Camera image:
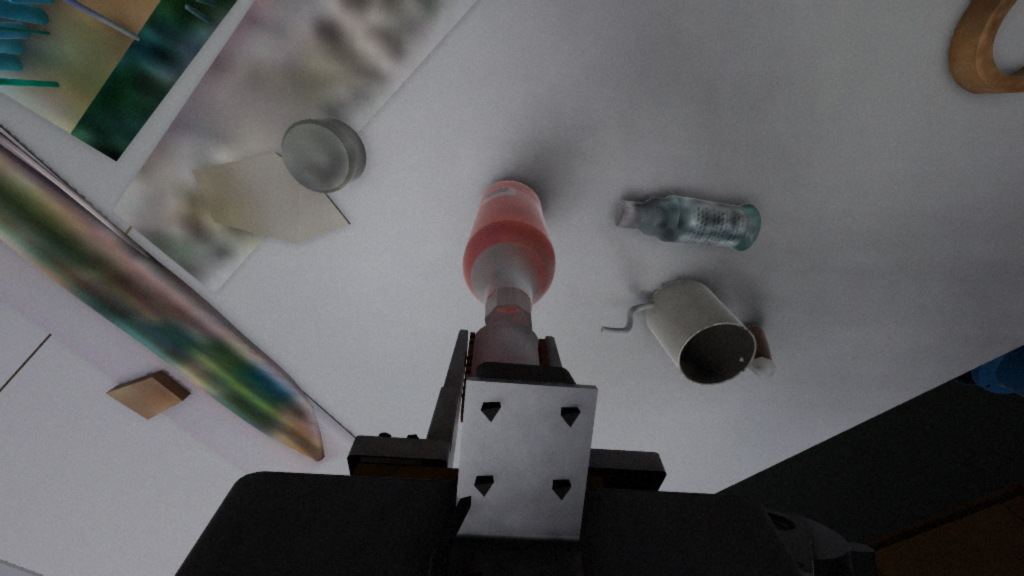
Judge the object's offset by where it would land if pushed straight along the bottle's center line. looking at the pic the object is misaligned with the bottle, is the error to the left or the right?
to the left

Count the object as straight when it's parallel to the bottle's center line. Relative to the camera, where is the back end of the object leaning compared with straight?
Away from the camera

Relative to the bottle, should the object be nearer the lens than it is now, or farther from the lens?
Nearer

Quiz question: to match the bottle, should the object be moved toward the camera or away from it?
Toward it
